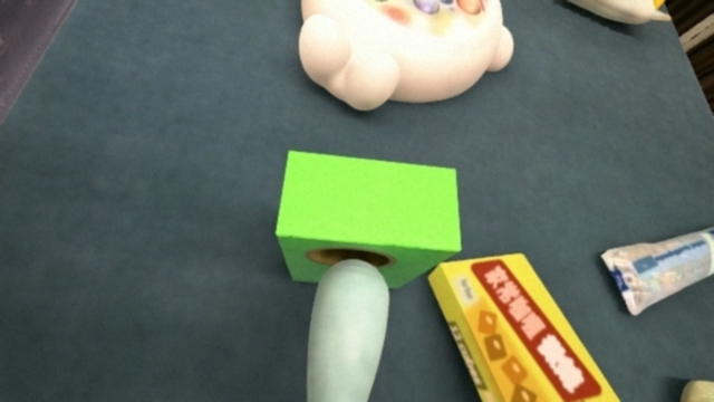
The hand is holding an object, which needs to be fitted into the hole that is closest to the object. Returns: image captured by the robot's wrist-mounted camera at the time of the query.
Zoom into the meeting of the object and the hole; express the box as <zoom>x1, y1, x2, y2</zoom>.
<zoom>260, 172, 490, 402</zoom>
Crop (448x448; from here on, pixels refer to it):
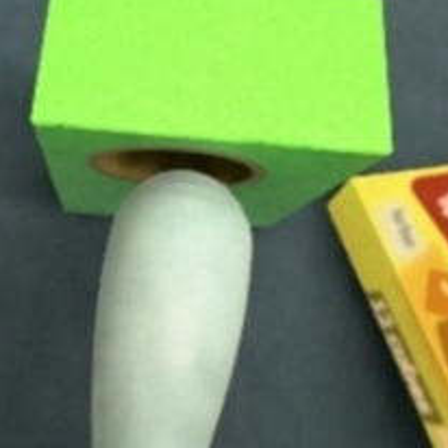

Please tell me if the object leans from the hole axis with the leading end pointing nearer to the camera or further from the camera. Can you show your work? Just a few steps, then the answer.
If it were straight, the object would be seen about 77° from end-on
It's seen about 69° from end-on
Its back end leans 77 - 69 = 8° nearer to the camera, so its leading end points further from the camera
Answer: further

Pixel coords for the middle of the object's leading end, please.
(191, 174)

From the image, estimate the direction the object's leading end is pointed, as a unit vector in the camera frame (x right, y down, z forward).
[0.15, -0.85, 0.51]

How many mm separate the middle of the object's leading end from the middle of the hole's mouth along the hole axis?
0.7 mm

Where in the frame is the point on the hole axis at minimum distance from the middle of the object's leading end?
(176, 172)

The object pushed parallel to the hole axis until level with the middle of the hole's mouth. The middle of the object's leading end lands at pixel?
(191, 170)
